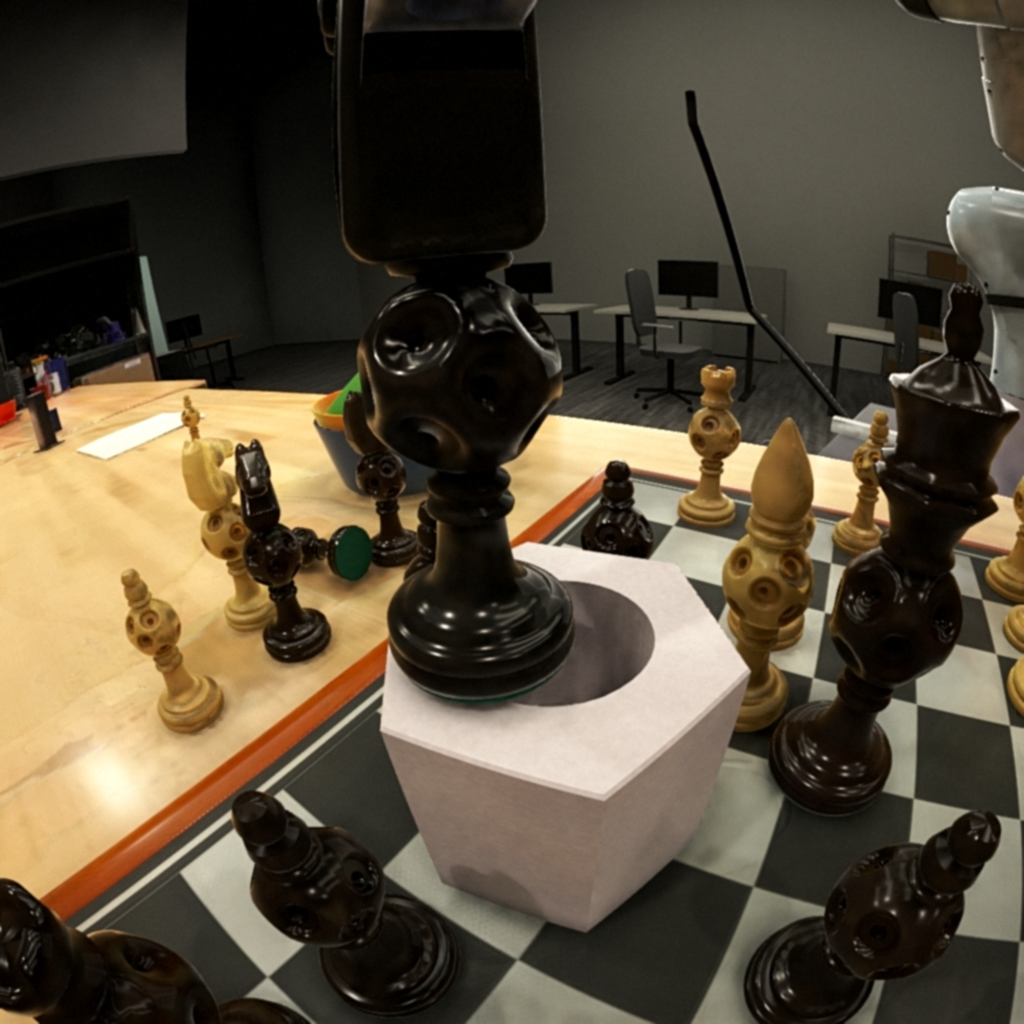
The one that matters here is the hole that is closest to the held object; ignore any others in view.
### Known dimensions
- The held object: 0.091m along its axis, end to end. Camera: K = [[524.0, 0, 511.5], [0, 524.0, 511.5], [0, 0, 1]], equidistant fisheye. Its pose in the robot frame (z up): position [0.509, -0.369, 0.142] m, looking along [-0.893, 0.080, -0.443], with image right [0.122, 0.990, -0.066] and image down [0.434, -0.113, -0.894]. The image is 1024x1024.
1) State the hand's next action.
Shift the held object 12.7 mm right and 2.4 mm away from the camera. Then push it straight in.

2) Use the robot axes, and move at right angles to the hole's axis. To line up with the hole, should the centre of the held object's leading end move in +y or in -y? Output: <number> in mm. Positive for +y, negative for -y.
12.8

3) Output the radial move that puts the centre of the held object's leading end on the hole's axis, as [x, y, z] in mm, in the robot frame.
[-1.3, 12.8, 0.0]

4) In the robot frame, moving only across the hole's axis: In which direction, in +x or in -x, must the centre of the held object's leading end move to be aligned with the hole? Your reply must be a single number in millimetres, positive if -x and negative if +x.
1.3

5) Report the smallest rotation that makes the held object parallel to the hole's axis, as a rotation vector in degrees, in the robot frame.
[1, -1, 0]
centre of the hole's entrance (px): (555, 635)
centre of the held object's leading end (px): (483, 638)
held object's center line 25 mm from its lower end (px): (470, 509)
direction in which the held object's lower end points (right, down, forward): [0.05, 0.89, 0.45]
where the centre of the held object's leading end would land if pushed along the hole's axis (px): (485, 648)
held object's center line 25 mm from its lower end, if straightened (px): (468, 509)
